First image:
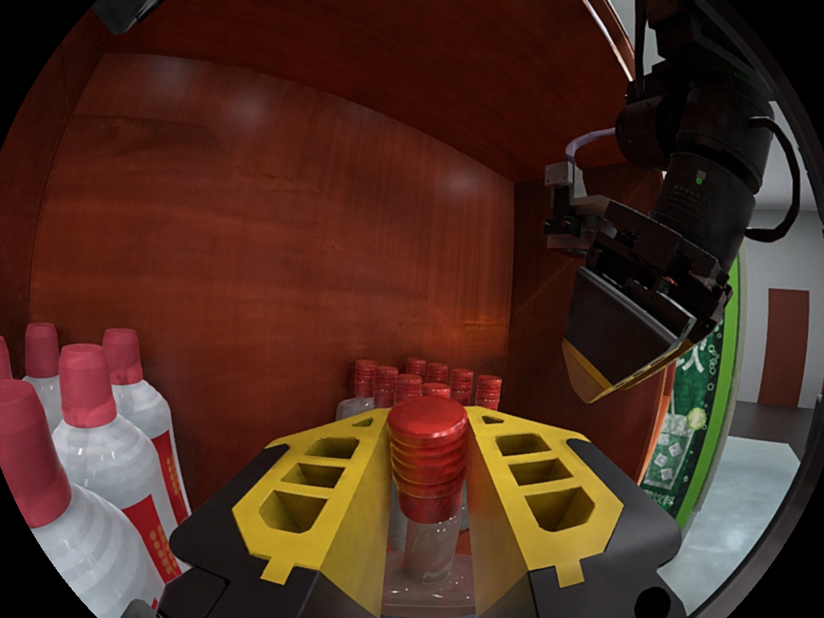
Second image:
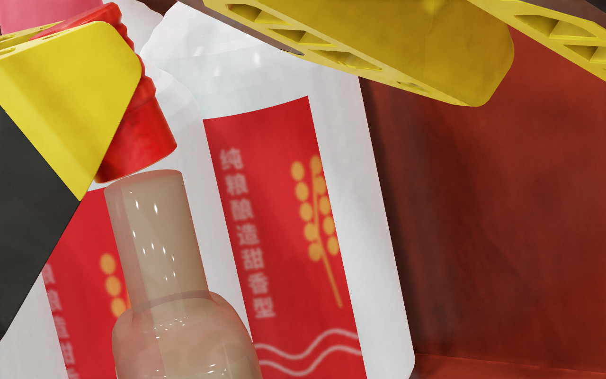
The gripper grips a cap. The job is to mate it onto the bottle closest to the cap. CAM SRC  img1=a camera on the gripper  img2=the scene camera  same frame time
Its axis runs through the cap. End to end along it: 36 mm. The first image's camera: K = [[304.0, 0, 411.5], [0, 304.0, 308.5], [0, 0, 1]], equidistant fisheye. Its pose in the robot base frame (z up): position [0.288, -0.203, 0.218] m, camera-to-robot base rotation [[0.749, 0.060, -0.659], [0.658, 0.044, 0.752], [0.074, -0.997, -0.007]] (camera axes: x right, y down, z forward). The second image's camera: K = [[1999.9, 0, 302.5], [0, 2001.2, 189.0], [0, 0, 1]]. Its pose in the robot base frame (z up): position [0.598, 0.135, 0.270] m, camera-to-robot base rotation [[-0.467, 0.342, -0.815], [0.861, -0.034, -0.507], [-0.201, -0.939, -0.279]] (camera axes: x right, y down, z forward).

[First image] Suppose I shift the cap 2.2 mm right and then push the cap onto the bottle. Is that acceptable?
Not yet. Swing the cap's rear end 6 degrees right and 12 degrees farther from the camera, pivoting on its leading end. Then make that move, and slide it straight on.
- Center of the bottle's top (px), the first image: (435, 510)
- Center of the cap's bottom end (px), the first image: (430, 502)
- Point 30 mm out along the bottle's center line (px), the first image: (446, 433)
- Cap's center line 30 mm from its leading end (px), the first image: (427, 431)
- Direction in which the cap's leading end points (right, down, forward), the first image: [0.05, 0.98, 0.19]
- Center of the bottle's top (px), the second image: (142, 182)
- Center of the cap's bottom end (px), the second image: (137, 165)
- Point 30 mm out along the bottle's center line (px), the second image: (113, 57)
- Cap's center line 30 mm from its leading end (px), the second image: (82, 46)
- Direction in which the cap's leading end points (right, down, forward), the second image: [0.40, 0.90, 0.18]
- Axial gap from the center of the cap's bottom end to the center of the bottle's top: 3.6 mm
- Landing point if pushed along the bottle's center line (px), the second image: (140, 180)
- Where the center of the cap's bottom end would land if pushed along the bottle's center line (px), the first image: (429, 510)

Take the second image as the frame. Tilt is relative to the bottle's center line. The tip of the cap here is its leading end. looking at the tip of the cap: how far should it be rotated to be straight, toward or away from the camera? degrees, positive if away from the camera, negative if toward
+7°

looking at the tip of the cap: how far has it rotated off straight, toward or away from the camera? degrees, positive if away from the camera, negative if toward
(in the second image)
-7°
